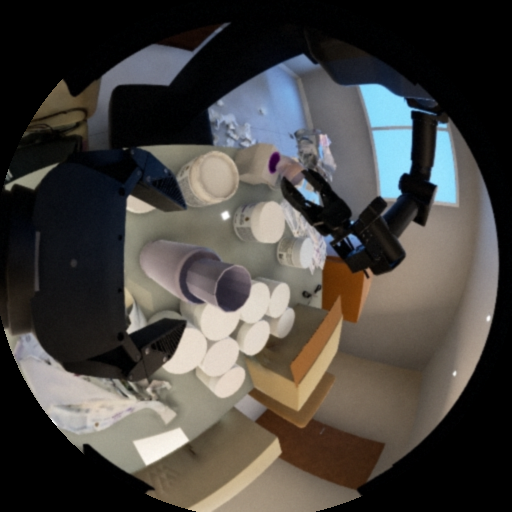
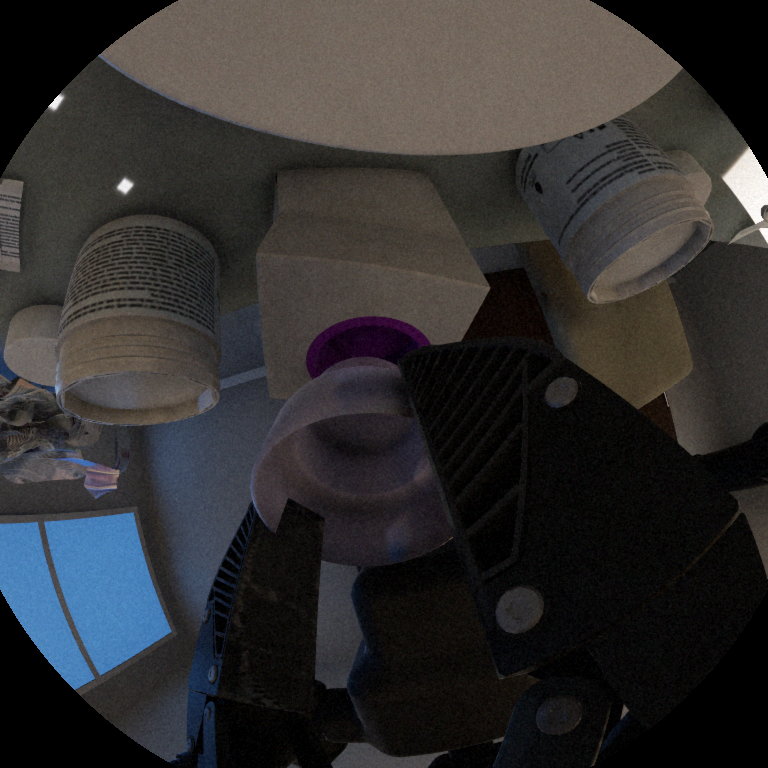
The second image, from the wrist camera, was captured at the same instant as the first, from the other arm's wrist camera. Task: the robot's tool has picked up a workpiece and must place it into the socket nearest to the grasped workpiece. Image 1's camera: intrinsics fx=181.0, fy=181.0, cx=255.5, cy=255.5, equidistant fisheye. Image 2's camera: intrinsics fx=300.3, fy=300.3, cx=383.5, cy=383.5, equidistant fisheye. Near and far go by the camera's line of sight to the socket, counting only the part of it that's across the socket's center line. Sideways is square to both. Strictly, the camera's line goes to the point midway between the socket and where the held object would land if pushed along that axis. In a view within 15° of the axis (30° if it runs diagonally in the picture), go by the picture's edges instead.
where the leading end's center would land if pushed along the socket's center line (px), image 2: [363, 371]
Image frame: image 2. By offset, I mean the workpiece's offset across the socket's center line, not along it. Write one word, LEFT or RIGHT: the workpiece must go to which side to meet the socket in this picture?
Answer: RIGHT
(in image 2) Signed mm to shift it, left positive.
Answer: -3 mm
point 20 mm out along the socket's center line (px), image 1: [281, 164]
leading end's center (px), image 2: [364, 406]
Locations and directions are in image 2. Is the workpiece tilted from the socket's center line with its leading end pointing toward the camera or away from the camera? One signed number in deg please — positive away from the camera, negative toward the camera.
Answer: 28
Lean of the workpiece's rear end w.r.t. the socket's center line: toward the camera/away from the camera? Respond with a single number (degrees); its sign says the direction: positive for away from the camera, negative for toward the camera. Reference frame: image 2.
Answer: -28
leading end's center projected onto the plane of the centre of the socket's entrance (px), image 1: [275, 161]
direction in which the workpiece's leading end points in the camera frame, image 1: [-0.61, -0.78, 0.14]
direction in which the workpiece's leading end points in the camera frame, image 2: [-0.07, -0.43, 0.90]
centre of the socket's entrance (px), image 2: [370, 365]
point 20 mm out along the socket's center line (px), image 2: [372, 403]
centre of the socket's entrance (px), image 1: [274, 162]
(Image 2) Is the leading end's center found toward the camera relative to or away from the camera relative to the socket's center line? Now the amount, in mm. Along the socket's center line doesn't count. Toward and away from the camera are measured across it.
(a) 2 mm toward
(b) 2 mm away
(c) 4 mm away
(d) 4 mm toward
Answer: c
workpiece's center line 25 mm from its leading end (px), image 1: [289, 169]
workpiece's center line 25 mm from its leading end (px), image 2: [365, 442]
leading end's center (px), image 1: [282, 163]
